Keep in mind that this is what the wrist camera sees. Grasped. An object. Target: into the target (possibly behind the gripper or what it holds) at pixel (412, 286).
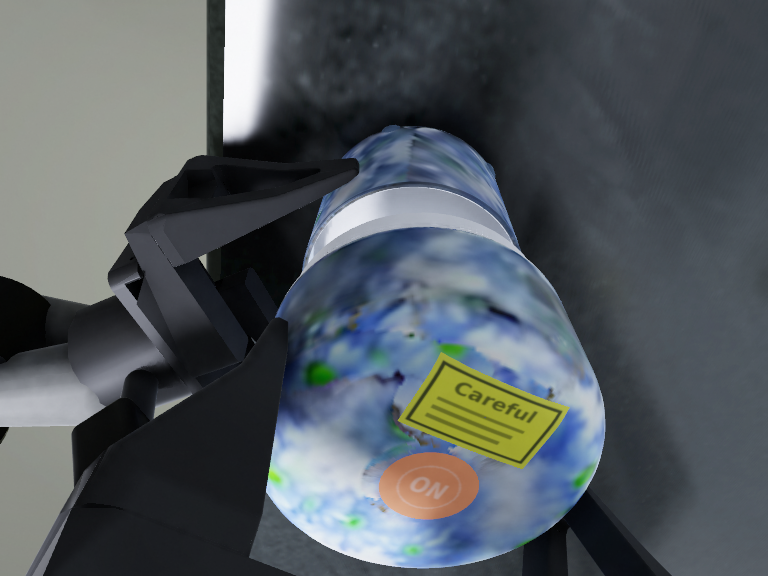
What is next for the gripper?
Shift the object 1.2 mm left and 13.8 mm away from the camera. Then guide it straight in.
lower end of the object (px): (416, 329)
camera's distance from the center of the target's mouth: 23.2 cm
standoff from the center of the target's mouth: 46.2 mm
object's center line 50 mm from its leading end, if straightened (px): (419, 453)
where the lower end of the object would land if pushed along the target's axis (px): (415, 256)
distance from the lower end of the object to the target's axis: 13.8 mm
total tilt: 2°
